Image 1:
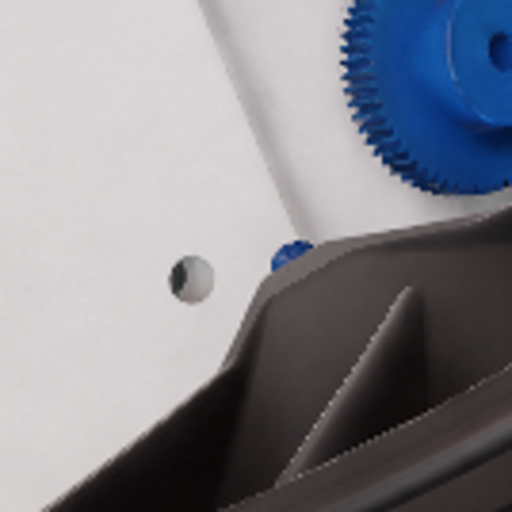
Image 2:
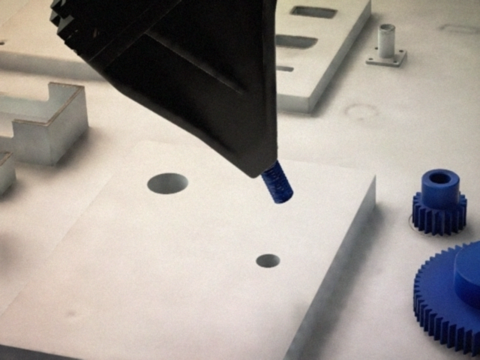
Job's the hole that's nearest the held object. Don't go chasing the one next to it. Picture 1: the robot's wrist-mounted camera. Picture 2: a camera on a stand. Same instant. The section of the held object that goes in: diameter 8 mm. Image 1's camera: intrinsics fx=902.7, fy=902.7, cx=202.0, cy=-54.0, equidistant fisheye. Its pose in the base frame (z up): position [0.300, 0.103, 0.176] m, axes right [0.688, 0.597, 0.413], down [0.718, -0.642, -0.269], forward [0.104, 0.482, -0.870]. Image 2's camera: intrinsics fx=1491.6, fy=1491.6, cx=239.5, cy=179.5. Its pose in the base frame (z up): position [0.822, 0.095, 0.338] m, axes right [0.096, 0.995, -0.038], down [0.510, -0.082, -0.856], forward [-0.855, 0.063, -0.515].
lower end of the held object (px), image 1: (295, 263)
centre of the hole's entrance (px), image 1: (193, 279)
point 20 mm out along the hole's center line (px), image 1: (242, 287)
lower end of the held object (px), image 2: (284, 197)
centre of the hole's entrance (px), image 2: (268, 260)
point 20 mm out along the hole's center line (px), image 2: (266, 215)
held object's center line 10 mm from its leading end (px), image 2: (273, 175)
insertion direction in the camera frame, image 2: [0.04, 0.86, 0.52]
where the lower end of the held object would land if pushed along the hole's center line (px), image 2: (285, 261)
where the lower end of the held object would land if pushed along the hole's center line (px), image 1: (218, 257)
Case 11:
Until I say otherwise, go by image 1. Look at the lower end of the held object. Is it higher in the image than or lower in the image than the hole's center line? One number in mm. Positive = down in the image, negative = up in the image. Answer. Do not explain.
-4.7
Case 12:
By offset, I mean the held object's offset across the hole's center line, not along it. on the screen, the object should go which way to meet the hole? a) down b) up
a
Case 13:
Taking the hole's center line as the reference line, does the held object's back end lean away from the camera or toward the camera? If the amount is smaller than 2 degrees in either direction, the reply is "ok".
toward
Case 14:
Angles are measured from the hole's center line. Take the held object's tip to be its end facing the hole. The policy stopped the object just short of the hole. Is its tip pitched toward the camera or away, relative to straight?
Its tip is pitched away from the camera.
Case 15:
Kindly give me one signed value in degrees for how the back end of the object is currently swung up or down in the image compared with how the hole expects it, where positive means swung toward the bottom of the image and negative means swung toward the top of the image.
+17°
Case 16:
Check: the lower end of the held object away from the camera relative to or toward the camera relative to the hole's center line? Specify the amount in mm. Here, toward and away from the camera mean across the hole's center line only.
4.6 mm away
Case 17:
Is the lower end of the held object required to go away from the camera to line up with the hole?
no
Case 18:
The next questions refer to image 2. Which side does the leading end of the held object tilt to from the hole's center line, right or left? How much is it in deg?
22 degrees right
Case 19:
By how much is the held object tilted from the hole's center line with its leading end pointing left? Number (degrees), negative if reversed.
-22
